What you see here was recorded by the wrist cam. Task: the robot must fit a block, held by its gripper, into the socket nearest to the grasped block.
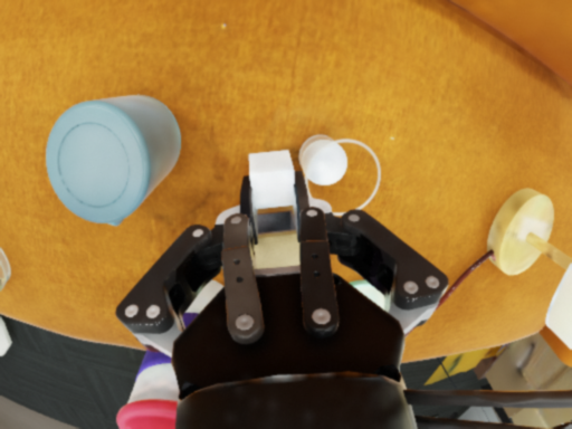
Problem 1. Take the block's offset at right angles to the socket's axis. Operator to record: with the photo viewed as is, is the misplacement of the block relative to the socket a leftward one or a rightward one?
Rightward
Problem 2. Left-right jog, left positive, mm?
1.6 mm
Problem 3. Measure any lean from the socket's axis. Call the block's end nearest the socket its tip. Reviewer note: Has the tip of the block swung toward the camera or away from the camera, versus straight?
The tip has swung 13.7° away from the camera.
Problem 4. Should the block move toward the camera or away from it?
away
